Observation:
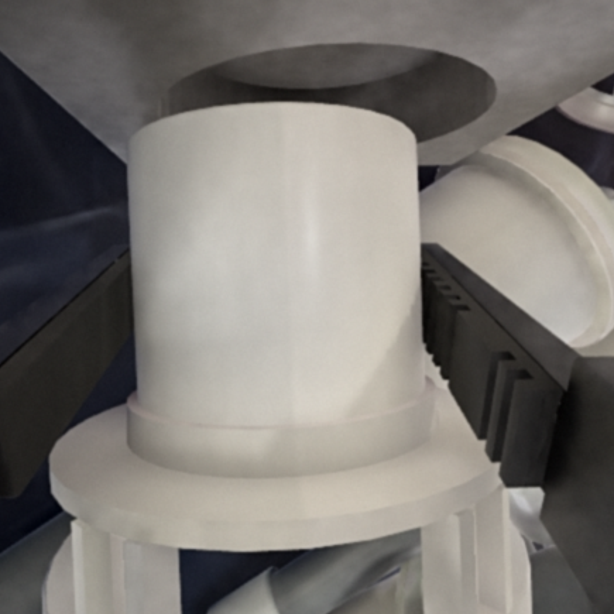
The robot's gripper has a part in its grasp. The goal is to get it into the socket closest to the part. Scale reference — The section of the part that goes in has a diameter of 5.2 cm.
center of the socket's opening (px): (324, 119)
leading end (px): (273, 151)
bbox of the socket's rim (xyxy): [158, 43, 497, 157]
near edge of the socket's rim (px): (334, 43)
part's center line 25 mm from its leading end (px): (278, 284)
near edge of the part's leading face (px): (261, 100)
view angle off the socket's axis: 72.6°
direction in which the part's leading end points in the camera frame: [-0.04, -1.00, -0.02]
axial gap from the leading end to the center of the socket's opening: 4.5 mm
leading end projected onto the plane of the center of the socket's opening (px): (272, 126)

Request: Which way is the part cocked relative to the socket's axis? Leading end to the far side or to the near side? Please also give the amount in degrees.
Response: 0.4° to the far side

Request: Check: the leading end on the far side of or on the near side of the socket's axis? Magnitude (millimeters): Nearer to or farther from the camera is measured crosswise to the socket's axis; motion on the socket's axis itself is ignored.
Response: 3.3 mm to the far side

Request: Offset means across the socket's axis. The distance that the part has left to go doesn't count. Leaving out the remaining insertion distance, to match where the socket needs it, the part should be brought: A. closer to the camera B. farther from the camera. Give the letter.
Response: A

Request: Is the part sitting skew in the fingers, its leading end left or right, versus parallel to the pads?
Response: left
